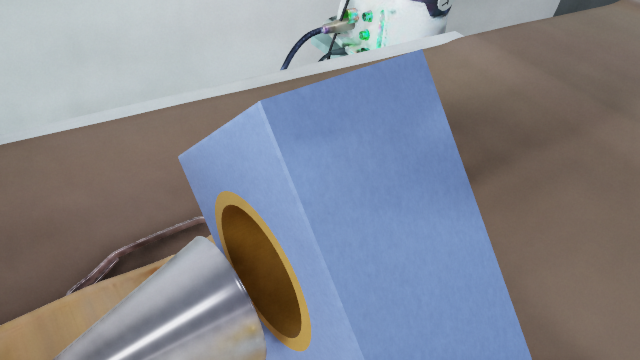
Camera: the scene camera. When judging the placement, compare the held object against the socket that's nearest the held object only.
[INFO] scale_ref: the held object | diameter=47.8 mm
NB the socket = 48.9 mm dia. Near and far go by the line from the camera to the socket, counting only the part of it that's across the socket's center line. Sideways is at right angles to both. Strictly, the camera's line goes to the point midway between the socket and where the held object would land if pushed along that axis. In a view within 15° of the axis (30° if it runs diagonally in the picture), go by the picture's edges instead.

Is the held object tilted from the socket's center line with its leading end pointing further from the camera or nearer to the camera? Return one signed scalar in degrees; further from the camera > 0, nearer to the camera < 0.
2
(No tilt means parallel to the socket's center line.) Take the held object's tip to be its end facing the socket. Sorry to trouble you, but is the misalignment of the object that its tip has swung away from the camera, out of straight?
Yes
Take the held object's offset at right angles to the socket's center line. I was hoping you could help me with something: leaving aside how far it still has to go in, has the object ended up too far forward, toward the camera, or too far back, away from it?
back
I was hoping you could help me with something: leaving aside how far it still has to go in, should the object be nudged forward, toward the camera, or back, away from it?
forward
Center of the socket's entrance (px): (257, 271)
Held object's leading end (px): (227, 299)
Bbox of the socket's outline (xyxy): [221, 204, 301, 338]
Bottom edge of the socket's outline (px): (292, 338)
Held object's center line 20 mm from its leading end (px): (171, 331)
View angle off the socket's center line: 73°
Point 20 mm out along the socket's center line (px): (202, 302)
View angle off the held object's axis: 76°
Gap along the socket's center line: 11 mm
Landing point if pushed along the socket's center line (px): (254, 283)
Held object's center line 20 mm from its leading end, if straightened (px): (171, 331)
